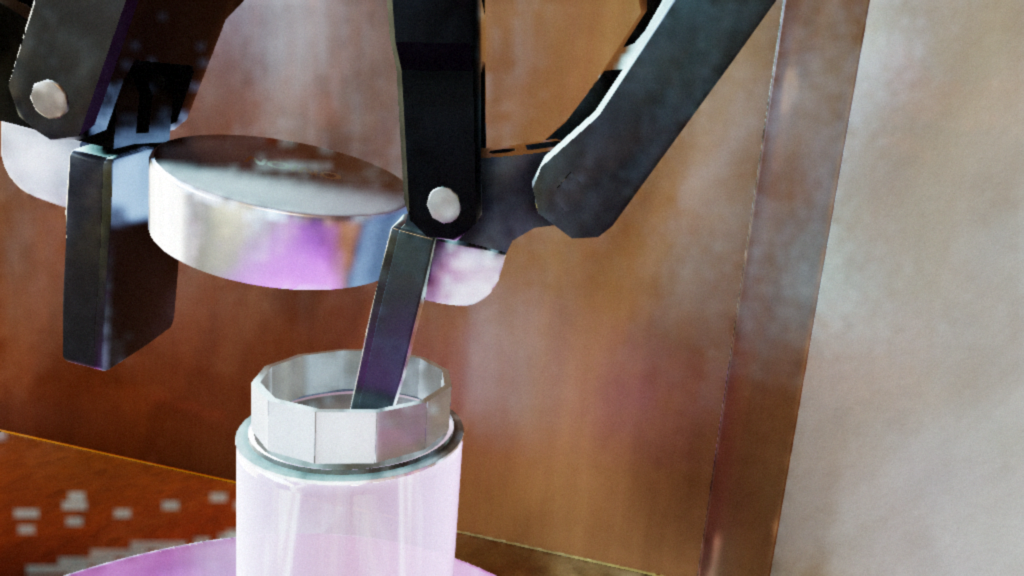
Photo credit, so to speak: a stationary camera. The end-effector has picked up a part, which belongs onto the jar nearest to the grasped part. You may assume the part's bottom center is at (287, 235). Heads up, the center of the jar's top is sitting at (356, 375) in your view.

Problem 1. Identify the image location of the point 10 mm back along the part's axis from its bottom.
(293, 184)

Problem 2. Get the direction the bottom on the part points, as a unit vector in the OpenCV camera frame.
[-0.26, 0.88, 0.39]

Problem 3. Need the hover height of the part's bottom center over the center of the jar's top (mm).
26.7 mm

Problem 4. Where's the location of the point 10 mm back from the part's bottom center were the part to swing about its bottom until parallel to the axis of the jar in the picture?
(288, 181)

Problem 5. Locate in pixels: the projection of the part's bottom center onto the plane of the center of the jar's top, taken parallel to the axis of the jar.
(285, 372)

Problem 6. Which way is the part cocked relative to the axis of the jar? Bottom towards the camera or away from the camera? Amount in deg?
away, 17°

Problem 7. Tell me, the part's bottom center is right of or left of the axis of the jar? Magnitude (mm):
left, 13.1 mm

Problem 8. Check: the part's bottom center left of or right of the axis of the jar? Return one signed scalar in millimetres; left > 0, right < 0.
13.1

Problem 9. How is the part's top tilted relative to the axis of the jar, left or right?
right

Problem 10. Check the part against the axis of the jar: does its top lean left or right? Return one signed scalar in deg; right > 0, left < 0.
6
